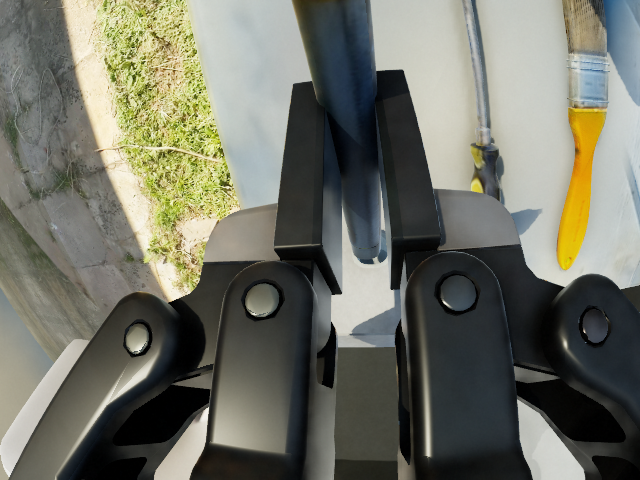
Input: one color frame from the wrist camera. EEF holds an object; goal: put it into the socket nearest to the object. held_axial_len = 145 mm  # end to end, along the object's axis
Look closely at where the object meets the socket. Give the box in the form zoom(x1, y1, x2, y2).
zoom(340, 190, 440, 290)
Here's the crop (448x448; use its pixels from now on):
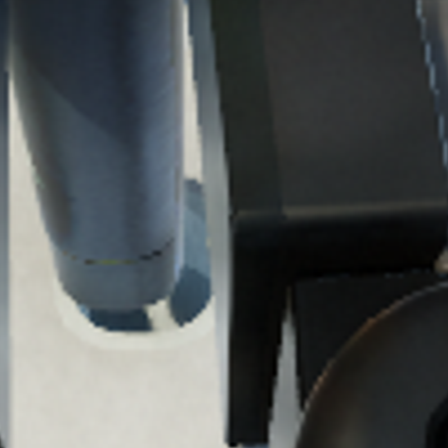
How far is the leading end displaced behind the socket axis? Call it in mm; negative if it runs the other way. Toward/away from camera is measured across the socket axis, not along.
-0.1
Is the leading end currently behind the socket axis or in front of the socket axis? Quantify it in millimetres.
In front, 0.1 mm
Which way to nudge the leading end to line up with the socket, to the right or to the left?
Right
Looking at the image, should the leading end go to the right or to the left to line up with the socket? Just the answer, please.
Right
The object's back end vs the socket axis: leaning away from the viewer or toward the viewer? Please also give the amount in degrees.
Toward, 3 degrees
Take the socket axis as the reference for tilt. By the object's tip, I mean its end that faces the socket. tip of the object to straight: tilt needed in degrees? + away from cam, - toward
-3°
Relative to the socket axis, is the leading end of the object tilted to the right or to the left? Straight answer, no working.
Left
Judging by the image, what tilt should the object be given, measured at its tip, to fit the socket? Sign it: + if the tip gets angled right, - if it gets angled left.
3°
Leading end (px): (118, 255)
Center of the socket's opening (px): (142, 266)
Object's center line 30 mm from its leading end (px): (99, 77)
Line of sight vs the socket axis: 25 degrees
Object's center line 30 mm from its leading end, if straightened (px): (70, 60)
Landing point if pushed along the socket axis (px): (122, 272)
